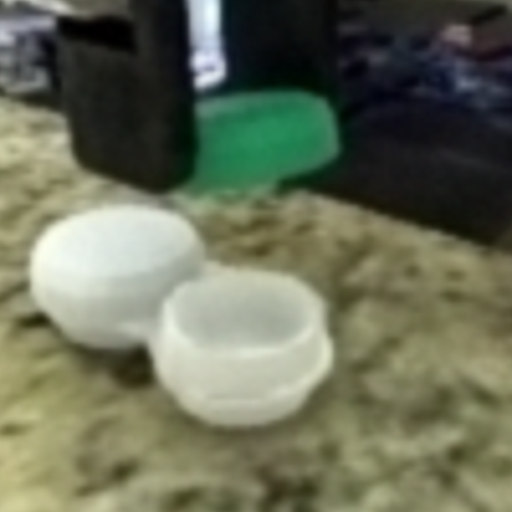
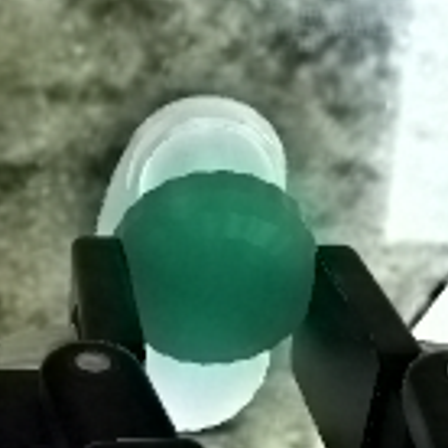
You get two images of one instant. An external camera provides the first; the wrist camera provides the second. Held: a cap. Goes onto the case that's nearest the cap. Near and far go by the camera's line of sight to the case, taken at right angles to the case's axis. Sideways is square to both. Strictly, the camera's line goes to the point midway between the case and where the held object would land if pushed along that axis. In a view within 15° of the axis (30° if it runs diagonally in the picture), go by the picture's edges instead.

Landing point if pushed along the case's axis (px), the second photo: (195, 205)
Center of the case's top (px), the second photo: (207, 192)
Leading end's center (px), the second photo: (210, 257)

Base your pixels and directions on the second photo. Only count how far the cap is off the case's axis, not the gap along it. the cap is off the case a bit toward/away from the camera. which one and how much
away, 1.5 mm
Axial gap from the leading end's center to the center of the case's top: 24.0 mm
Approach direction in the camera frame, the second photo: [0.07, -0.40, 0.92]
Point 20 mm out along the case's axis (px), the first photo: (244, 196)
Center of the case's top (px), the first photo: (243, 307)
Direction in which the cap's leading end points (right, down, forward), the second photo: [0.08, -0.60, 0.79]

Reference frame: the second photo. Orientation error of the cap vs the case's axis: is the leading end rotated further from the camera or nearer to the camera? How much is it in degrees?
Nearer, 12.5°

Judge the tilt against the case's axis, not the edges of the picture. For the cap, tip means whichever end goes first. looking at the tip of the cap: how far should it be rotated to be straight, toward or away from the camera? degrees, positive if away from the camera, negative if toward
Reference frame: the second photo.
+12.5°
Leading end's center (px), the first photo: (241, 166)
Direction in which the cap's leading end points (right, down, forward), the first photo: [0.14, 0.98, 0.15]

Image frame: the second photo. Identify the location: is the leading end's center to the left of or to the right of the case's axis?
Left

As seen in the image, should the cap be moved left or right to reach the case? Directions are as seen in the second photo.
Right

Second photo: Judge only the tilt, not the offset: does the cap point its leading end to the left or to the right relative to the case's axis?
Right

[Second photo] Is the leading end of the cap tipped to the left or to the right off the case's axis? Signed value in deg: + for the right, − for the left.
5.8
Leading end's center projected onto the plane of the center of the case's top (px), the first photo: (241, 298)
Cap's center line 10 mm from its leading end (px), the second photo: (215, 296)
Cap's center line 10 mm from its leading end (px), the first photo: (231, 105)
